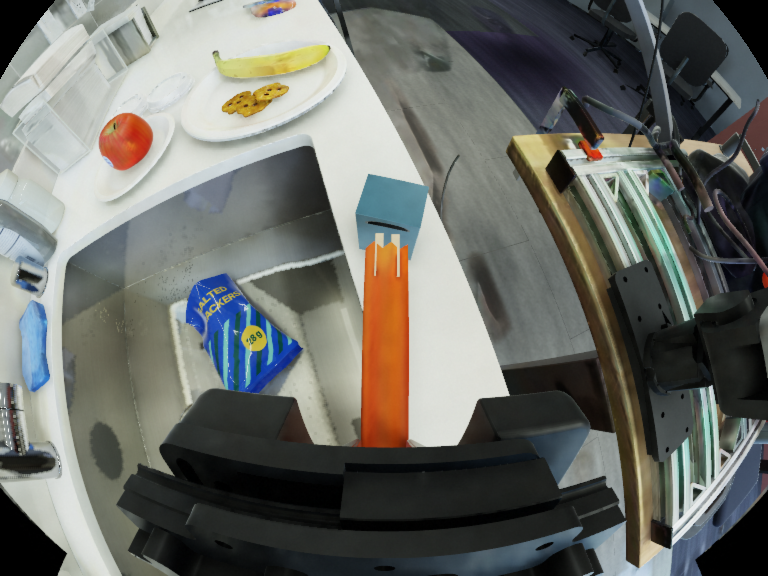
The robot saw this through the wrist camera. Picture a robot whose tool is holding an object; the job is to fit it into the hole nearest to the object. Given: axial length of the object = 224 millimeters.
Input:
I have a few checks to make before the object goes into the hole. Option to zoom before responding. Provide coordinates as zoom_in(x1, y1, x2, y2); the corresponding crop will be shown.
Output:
zoom_in(260, 150, 510, 400)
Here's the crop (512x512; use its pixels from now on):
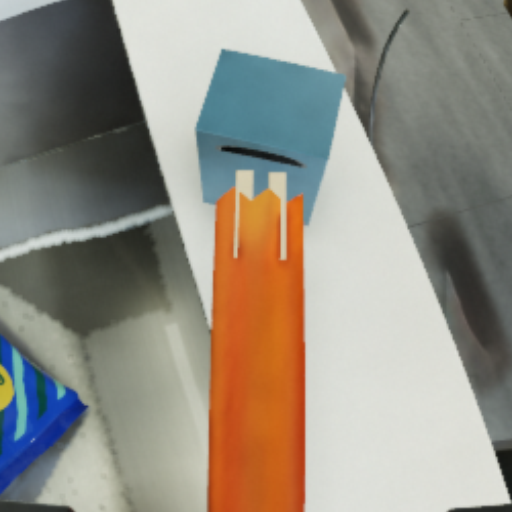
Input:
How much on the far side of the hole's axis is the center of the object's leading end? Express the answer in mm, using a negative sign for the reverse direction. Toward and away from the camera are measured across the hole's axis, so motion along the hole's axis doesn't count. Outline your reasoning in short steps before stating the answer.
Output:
Leading end at [261, 173], hole at [261, 154]
Gap along the axis ≈ 10.9 mm
Pushed straight in, it lands at [269, 142]
Its miss has a component of 13.6 px to the near side
Scale that way ≈ 1.53 px/mm
Offset = 13.6 / 1.53 = 8.9 mm
Answer: -8.9
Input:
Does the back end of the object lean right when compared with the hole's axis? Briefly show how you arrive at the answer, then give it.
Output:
Leading end at [261, 173]
50 mm back along its center line: [258, 336]
If it were straight, that would be at [219, 332]
The difference has a component of 39.1 px right
At about 3.65 px/mm, that's 39.1 / 3.65 = 10.7 mm
Its back end leans asin(10.7 / 50) = 12° that way, so its leading end points left
Answer: yes
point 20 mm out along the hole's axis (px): [246, 210]
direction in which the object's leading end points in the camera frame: [0.02, -0.95, 0.30]
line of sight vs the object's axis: 62°
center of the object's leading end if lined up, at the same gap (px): [253, 184]
